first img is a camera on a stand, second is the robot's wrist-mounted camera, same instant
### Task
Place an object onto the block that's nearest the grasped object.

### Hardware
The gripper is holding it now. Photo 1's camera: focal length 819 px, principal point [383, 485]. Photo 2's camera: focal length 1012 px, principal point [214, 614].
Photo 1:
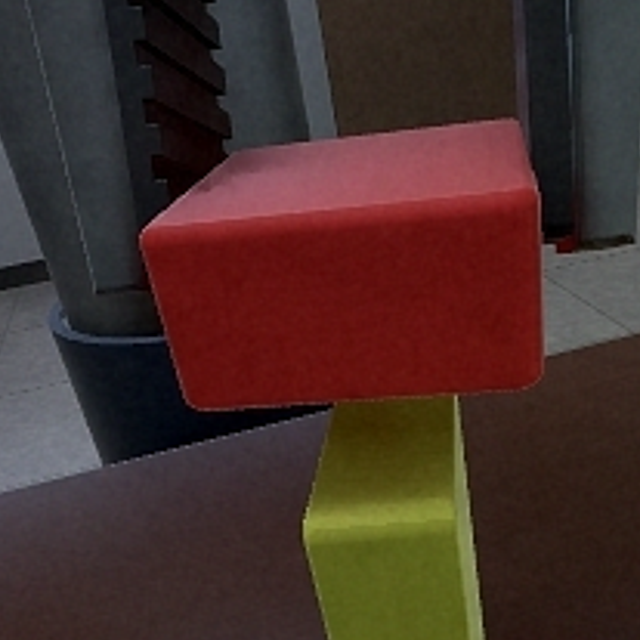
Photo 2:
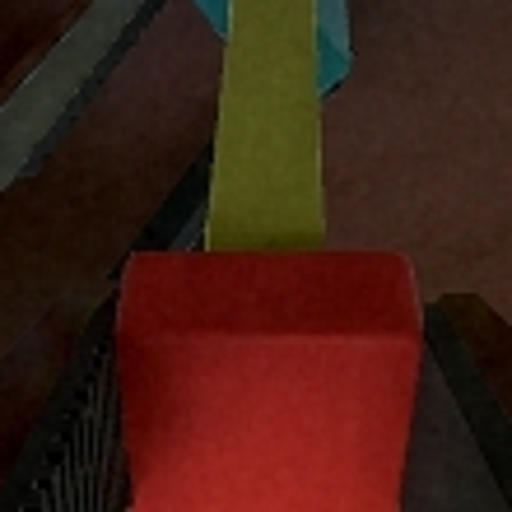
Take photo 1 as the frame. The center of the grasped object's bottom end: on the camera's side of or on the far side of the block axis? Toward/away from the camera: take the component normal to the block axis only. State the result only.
Far side
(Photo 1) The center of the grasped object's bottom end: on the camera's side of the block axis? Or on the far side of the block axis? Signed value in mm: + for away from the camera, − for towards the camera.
3.3
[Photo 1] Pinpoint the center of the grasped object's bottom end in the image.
[377, 333]
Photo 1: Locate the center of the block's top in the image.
[387, 436]
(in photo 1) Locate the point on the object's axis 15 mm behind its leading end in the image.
[354, 168]
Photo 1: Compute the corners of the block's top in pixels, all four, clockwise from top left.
[336, 379], [456, 368], [457, 514], [297, 525]
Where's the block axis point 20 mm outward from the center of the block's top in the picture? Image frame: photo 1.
[355, 230]
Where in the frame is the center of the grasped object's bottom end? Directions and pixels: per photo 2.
[264, 367]
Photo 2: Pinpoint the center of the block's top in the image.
[265, 343]
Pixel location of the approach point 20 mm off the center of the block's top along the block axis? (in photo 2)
[263, 452]
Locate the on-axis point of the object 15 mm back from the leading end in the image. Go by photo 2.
[265, 455]
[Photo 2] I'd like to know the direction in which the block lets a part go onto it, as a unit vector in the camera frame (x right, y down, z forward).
[0.04, -0.77, 0.64]
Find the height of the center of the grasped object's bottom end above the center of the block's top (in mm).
9.3 mm
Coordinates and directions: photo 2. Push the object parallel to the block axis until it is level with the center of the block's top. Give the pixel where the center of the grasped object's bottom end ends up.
[265, 319]
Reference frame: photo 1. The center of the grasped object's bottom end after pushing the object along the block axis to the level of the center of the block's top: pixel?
[390, 419]
